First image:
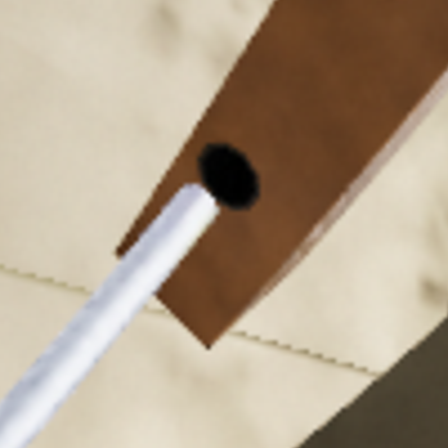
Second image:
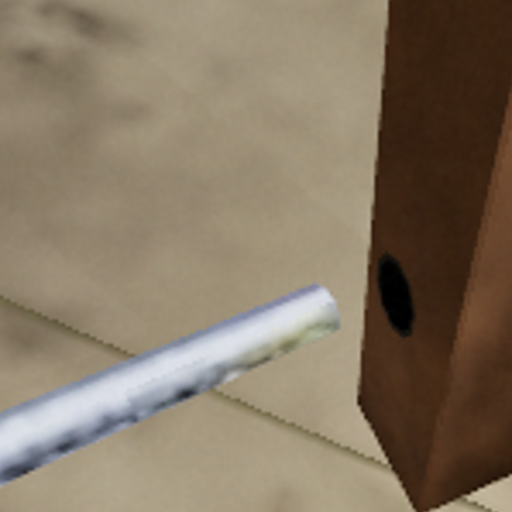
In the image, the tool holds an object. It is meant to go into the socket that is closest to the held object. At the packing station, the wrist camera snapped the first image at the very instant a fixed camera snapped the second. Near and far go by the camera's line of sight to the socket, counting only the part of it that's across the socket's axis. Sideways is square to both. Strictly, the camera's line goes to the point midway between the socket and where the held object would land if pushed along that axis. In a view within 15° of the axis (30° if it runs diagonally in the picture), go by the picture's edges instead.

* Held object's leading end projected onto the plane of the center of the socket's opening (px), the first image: (234, 172)
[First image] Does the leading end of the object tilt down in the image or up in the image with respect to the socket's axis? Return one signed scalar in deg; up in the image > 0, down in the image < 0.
+9.5
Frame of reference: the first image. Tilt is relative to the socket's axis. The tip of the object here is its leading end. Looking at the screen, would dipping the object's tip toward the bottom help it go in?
Yes
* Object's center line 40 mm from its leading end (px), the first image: (33, 401)
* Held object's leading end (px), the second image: (328, 306)
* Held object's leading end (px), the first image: (199, 200)
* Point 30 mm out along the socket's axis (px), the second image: (127, 362)
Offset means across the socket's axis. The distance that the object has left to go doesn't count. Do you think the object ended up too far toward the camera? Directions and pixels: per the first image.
Yes
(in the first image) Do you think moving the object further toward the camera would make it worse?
Yes
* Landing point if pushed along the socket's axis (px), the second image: (397, 289)
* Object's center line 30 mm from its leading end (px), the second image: (39, 432)
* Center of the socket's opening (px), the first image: (228, 176)
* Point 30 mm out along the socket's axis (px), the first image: (97, 281)
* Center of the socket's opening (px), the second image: (394, 295)
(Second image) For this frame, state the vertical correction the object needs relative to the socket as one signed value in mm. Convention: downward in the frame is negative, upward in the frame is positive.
-0.7 mm
